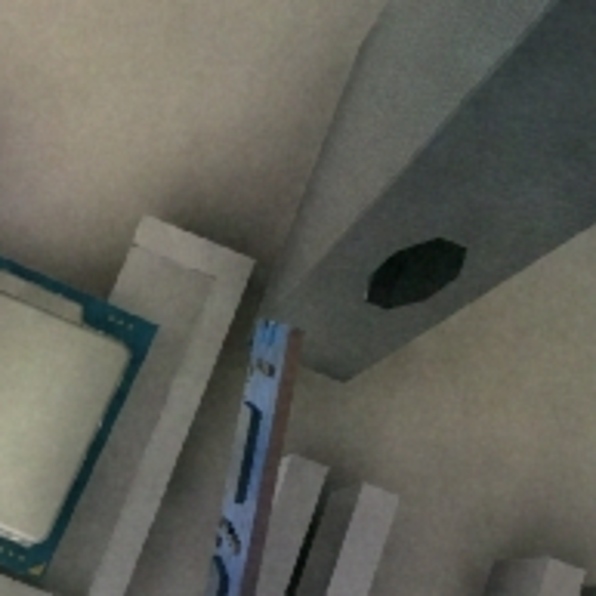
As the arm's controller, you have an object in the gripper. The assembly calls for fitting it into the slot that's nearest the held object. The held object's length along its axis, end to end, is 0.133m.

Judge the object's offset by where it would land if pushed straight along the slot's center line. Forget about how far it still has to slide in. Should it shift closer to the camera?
No
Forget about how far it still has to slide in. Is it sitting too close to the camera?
Yes
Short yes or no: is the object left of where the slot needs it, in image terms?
Yes
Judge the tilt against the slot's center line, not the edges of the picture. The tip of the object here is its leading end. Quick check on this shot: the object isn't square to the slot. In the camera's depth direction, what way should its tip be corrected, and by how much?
Away from the camera, 13°
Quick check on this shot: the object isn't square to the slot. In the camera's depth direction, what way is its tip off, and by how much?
Toward the camera, 13°
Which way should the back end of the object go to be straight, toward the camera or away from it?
Toward the camera, by 13°.
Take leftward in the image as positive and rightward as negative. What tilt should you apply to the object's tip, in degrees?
-10°
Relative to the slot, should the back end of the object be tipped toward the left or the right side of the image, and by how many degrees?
Toward the left side, 10 degrees
